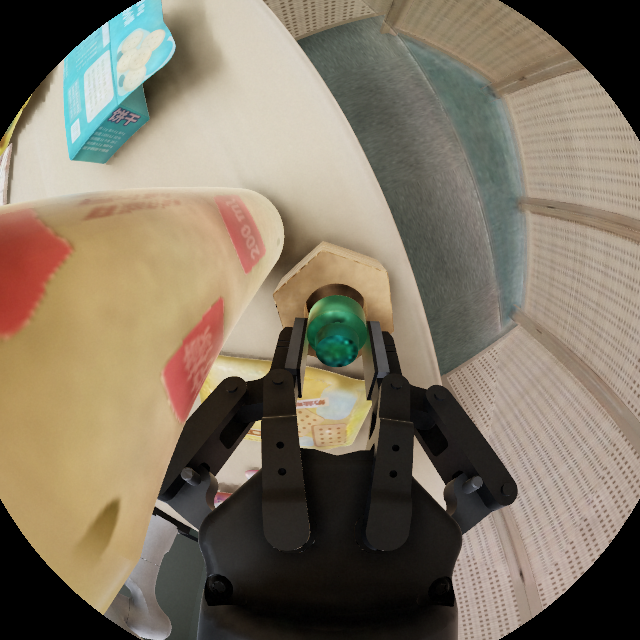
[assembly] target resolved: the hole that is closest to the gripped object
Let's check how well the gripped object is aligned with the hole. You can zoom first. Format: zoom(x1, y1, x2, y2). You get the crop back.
zoom(260, 250, 400, 390)
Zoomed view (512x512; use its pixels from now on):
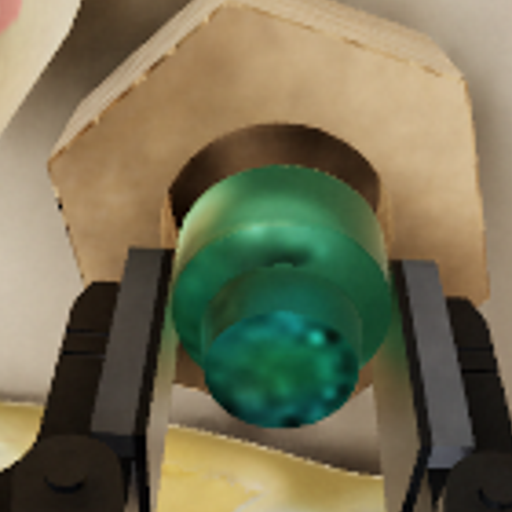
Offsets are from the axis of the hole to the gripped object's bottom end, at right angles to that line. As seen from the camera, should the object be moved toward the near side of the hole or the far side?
near
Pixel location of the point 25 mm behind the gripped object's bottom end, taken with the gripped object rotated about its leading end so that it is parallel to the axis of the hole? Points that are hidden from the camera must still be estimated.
(288, 336)
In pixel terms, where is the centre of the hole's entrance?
(277, 234)
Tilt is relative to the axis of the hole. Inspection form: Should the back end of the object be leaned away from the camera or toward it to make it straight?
The back end should be leaned 8° toward the camera.
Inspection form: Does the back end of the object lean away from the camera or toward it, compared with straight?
The back end leans 8° away from the camera.
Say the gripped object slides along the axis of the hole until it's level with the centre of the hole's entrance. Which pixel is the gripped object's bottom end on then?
(280, 245)
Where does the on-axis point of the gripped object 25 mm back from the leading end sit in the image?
(280, 358)
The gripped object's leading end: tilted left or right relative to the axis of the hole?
Right
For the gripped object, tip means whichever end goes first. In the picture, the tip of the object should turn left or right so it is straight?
left
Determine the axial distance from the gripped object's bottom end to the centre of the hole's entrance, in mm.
2.4 mm
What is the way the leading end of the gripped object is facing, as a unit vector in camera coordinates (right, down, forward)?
[0.06, -0.56, 0.83]
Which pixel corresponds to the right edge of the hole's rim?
(394, 225)
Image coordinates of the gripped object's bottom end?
(281, 252)
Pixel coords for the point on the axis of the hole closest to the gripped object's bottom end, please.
(278, 241)
